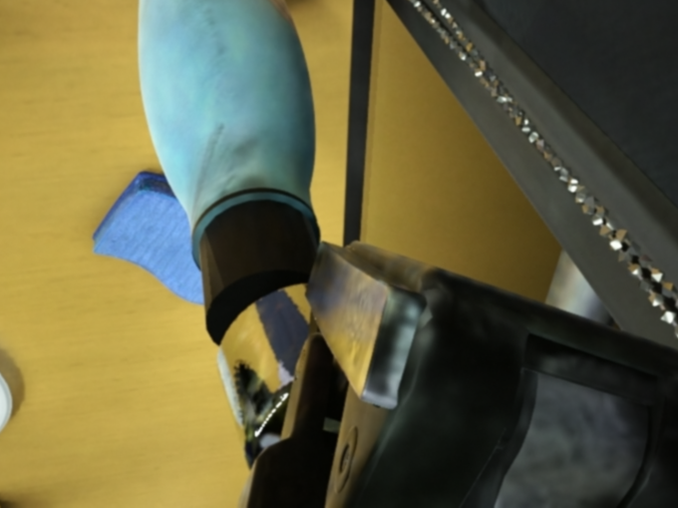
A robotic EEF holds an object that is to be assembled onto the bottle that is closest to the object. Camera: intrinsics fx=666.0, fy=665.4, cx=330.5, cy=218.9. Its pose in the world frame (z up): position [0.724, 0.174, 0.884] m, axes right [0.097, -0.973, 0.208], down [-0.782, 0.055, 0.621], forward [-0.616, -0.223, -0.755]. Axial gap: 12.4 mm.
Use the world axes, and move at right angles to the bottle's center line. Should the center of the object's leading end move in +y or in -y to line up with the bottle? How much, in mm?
+y, 4.1 mm

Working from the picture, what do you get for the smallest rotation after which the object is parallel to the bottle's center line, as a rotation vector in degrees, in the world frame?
[-7, -10, 0]

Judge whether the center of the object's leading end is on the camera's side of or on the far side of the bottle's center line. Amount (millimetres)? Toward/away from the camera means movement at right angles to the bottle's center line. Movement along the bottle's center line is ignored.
camera's side, 0.5 mm

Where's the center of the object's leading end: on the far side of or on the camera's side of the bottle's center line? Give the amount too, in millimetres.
camera's side, 0.5 mm

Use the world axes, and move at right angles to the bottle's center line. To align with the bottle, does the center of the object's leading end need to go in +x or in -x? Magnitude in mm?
-x, 1.3 mm

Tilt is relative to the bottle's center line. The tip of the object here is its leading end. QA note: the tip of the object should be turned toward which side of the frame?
Right

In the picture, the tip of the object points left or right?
left

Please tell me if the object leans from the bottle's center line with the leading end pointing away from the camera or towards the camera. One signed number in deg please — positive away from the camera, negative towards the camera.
8

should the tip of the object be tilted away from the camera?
no

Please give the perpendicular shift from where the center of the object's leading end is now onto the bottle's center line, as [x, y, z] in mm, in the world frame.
[-1.3, 4.1, 0.0]

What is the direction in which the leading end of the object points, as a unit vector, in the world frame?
[-0.17, 0.13, -0.98]
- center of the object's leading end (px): (295, 349)
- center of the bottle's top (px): (271, 317)
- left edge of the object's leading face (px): (218, 375)
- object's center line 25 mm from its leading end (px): (330, 422)
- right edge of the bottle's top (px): (334, 303)
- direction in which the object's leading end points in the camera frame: [-0.35, -0.47, 0.81]
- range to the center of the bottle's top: 17.5 cm
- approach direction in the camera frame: [-0.21, -0.62, 0.76]
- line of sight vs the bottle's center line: 48°
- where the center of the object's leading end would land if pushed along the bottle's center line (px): (287, 312)
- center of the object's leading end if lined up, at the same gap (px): (278, 354)
